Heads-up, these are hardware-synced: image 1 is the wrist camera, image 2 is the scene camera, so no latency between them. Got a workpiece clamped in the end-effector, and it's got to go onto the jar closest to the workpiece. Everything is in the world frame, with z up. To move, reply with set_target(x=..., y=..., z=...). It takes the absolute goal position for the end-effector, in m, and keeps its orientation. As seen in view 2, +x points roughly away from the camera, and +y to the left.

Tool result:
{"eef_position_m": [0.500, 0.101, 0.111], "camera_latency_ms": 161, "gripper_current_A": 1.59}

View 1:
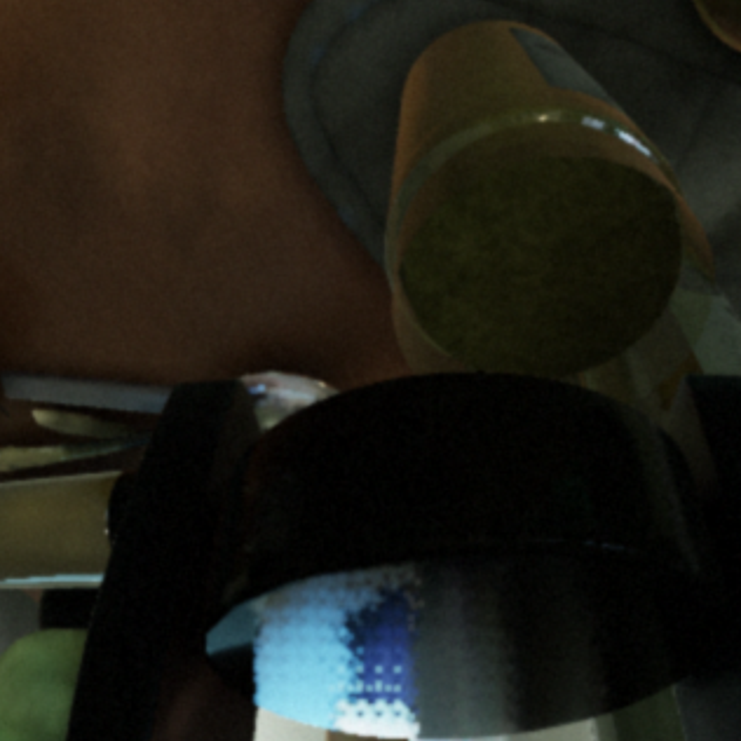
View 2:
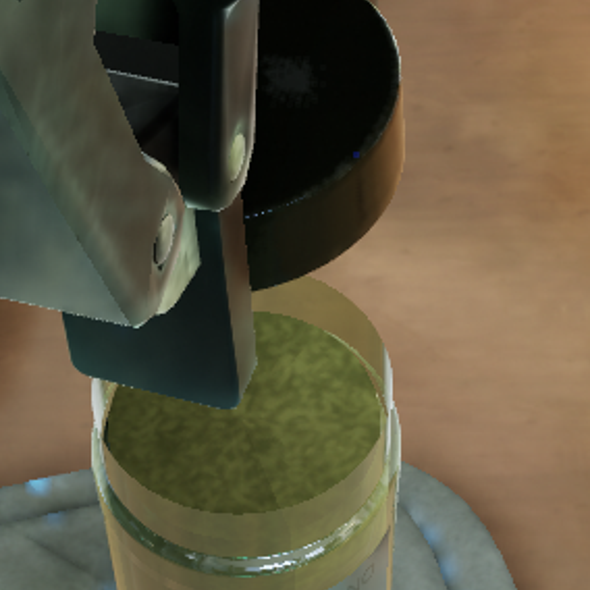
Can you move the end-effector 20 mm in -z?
set_target(x=0.500, y=0.101, z=0.091)
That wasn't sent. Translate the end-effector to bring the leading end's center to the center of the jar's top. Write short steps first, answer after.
Now at [0.500, 0.101, 0.111]
Move by [-0.014, 0.000, -0.037]
x: 0.500 - 0.014 = 0.486
y: 0.101 + 0.000 = 0.101
z: 0.111 - 0.037 = 0.074
So: set_target(x=0.486, y=0.101, z=0.074)
